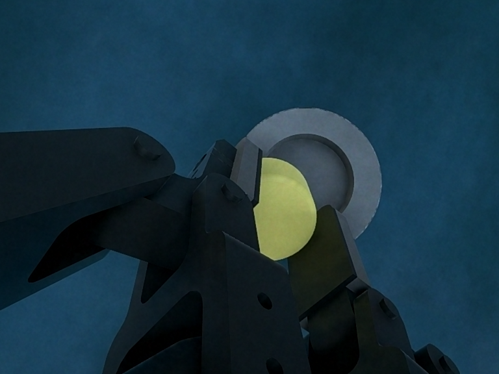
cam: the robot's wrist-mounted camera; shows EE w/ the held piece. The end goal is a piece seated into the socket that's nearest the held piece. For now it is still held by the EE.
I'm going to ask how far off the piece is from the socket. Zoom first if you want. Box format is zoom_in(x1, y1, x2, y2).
zoom_in(150, 60, 460, 370)
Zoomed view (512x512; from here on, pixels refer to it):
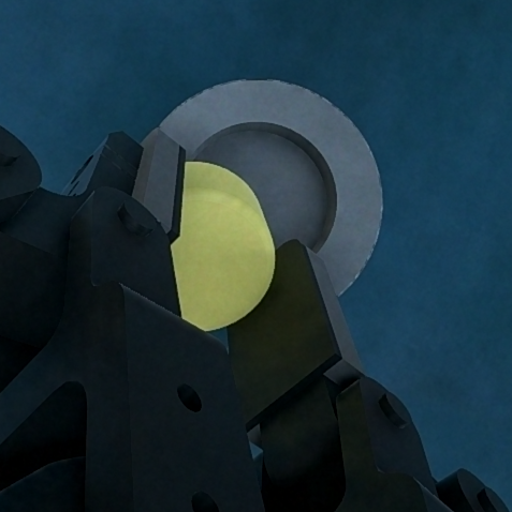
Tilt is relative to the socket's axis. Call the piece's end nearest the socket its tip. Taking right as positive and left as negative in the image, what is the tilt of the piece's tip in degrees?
-2°
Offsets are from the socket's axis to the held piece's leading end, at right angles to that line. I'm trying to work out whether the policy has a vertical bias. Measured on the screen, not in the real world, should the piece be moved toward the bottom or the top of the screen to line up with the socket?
Top
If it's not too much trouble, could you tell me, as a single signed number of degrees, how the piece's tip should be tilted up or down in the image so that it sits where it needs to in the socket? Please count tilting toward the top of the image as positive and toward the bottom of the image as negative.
-26°
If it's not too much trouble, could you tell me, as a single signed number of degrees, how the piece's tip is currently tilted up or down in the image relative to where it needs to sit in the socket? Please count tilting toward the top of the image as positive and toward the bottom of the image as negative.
+26°
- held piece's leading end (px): (191,230)
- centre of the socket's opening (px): (256,199)
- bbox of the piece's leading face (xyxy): [119, 161, 263, 293]
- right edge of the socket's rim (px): (337,199)
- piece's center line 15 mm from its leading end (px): (195,261)
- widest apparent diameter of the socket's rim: 160 px
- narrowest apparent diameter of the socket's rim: 156 px
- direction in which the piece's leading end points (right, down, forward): [0.00, -0.37, 0.93]
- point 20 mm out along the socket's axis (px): (267,189)
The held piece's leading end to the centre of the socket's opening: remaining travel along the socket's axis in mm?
Hard to tell when looking along the axis: about 3 to 19 mm. A side view would help.
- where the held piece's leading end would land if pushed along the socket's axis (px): (191,232)
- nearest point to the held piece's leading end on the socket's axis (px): (261,194)
